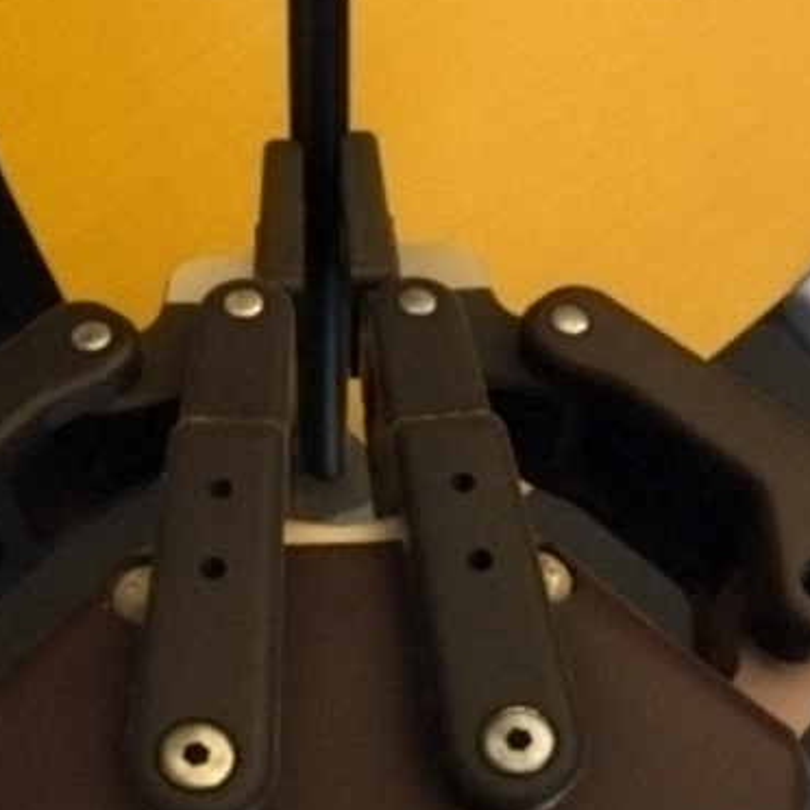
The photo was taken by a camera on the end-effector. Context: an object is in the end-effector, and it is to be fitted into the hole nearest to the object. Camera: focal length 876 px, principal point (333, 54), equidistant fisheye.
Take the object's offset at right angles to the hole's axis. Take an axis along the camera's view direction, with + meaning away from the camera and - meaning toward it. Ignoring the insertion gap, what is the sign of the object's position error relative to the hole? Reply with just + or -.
-

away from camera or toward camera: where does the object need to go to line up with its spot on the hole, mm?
away from camera, 3 mm
